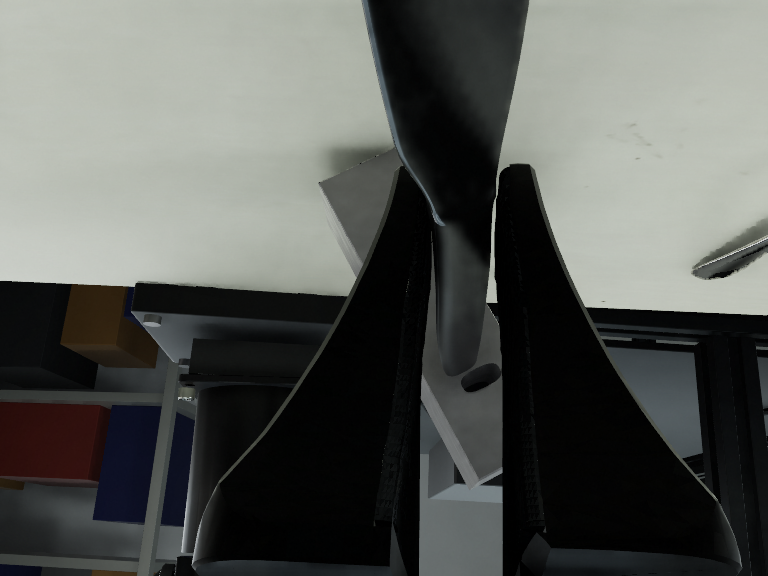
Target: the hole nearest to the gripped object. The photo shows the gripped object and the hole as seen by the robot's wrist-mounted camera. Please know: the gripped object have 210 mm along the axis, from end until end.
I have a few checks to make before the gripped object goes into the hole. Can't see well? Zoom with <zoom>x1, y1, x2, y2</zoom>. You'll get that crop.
<zoom>370, 300, 530, 460</zoom>
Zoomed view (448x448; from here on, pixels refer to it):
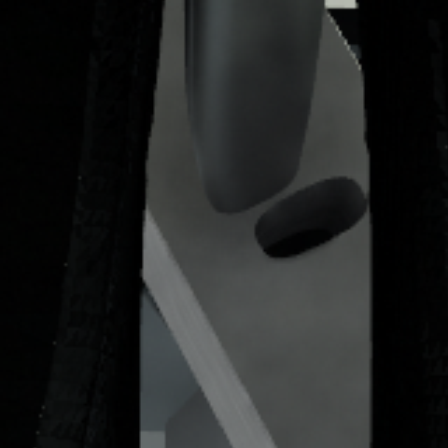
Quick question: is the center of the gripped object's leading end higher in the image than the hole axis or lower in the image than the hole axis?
higher
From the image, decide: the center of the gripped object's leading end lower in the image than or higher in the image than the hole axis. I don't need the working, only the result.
higher
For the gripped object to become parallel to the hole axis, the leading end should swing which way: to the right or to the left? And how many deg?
left, 3.8°
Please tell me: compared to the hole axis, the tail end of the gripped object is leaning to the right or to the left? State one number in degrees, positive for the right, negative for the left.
-3.8
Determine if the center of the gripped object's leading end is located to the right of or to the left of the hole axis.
left
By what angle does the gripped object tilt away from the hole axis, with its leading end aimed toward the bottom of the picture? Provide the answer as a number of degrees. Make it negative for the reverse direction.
0.0
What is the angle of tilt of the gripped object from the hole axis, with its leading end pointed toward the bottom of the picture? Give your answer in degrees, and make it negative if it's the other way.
0.0
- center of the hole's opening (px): [310, 216]
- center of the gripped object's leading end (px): [251, 184]
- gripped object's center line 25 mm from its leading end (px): [251, 120]
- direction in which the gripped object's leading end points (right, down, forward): [0.09, 0.33, 0.94]
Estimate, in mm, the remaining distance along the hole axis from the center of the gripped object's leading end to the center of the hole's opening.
Unclear when looking along the axis: roughly 0 to 24 mm. A side view would settle it.
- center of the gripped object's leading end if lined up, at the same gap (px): [315, 206]
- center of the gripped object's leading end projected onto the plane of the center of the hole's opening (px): [248, 195]
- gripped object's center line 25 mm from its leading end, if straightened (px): [270, 120]
